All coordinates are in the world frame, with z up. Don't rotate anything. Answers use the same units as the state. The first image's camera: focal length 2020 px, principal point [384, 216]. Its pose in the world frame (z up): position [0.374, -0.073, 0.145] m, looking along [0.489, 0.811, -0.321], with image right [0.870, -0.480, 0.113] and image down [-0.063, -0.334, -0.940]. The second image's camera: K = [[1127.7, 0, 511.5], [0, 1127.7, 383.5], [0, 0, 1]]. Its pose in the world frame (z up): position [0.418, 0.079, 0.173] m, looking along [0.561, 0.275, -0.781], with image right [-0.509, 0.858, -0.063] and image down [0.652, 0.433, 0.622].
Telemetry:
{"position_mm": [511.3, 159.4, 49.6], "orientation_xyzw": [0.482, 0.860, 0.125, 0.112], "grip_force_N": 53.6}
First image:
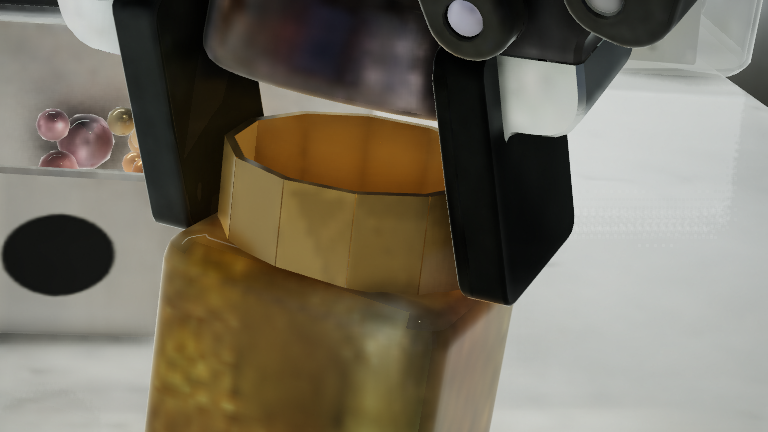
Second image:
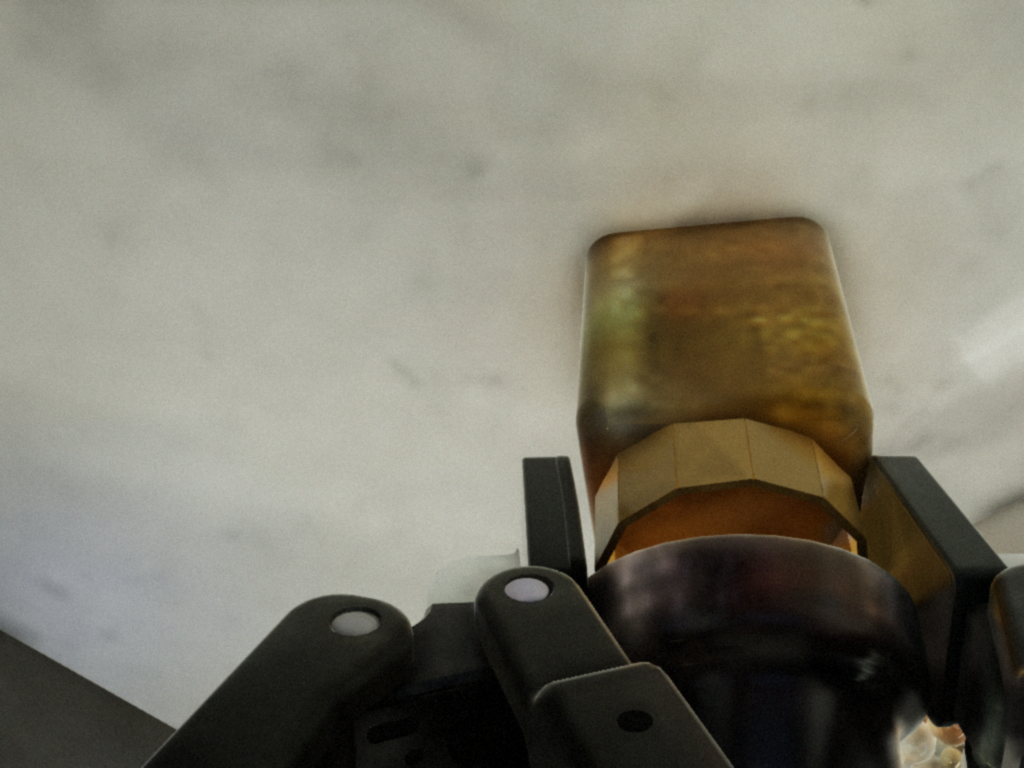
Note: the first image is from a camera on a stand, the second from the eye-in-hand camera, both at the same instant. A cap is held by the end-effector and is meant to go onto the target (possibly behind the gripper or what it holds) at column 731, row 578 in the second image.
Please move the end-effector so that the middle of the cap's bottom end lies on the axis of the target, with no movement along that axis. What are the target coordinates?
[513.7, 161.8, 49.6]
